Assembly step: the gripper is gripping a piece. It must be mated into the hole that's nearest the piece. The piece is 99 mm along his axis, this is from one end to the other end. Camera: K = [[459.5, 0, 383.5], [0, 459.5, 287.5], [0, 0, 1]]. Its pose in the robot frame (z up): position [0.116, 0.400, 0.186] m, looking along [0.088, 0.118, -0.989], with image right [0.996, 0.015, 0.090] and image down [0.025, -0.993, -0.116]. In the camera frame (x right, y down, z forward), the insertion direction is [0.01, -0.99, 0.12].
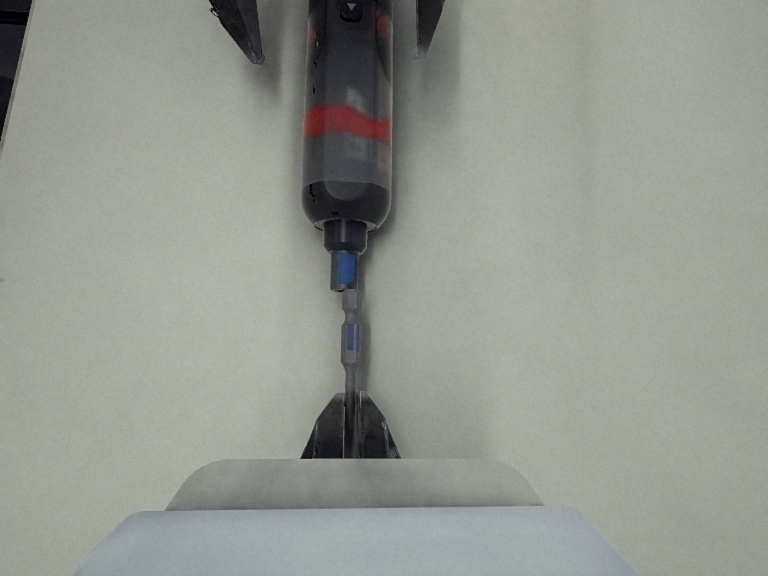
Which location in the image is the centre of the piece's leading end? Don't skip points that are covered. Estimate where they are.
(352, 290)

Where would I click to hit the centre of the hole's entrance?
(344, 291)

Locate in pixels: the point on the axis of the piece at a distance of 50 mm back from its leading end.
(349, 436)

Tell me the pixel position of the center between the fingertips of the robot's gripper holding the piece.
(349, 396)

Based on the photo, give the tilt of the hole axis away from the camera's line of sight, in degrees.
84 degrees

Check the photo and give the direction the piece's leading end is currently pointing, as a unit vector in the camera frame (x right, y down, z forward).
[0.01, -0.98, 0.18]

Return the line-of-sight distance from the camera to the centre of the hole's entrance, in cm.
17.2 cm

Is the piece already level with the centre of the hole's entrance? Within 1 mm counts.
yes

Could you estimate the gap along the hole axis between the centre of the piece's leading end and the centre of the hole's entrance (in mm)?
0.4 mm

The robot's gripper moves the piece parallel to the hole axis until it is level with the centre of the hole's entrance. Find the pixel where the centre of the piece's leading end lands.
(352, 289)

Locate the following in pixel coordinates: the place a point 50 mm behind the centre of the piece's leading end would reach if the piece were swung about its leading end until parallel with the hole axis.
(349, 434)

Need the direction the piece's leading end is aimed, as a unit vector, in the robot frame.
[0.00, 1.00, -0.07]

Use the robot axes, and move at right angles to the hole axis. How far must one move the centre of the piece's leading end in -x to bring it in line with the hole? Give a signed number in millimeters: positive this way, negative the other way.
3.0

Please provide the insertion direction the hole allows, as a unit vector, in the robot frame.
[0.00, 1.00, 0.00]

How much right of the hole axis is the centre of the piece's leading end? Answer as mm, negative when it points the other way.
3.0

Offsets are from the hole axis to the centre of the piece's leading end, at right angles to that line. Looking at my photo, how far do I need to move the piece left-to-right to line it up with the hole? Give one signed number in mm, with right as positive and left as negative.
-3.0 mm

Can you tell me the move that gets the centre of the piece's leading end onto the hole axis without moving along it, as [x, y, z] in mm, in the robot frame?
[-3.0, 0.0, -7.2]

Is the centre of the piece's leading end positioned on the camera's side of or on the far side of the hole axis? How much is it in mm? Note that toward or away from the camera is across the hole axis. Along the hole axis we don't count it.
Unclear from this view: somewhere between 13.0 mm to the camera's side and 2.0 mm to the far side. A closer look or another angle would help.

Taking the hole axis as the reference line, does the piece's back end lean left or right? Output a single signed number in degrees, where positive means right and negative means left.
0
